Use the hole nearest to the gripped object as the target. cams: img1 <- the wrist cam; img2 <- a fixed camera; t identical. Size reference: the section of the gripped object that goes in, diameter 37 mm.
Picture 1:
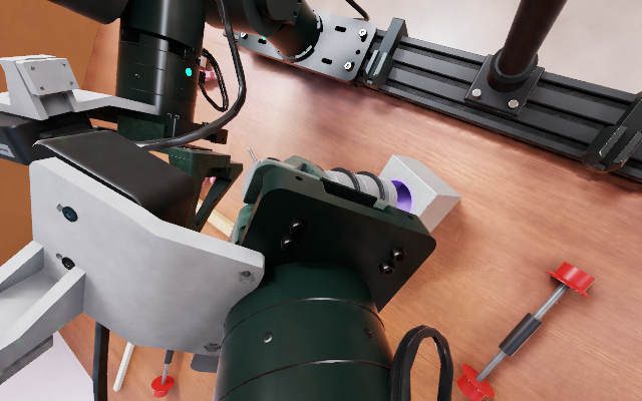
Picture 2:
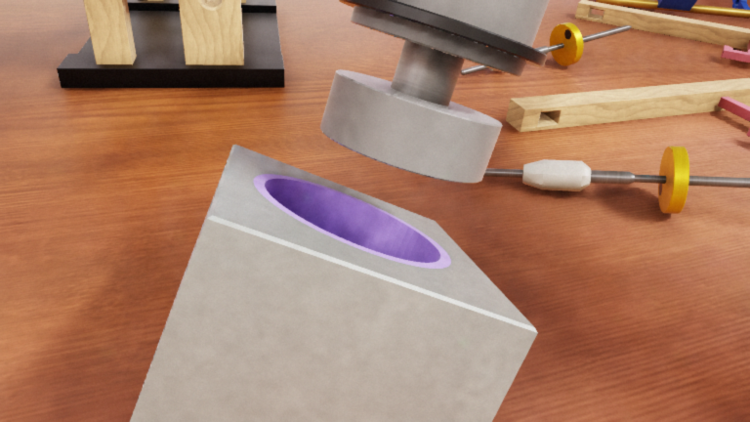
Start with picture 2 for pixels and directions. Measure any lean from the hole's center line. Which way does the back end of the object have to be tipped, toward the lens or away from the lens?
Away from the lens

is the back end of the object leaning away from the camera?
no

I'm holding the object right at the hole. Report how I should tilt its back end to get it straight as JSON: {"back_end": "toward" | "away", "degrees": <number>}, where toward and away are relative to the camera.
{"back_end": "away", "degrees": 5}

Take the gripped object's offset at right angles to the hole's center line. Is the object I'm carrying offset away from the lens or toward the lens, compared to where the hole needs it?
It's offset toward the lens.

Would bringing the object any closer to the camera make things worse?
Yes

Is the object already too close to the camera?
Yes

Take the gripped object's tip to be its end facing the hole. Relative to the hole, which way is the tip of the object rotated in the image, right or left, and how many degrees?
Right, 5 degrees

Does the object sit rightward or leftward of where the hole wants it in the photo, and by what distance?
Rightward, 3.8 mm

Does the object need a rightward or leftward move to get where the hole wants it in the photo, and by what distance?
Leftward, 3.8 mm

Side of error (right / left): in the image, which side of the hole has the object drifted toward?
Right
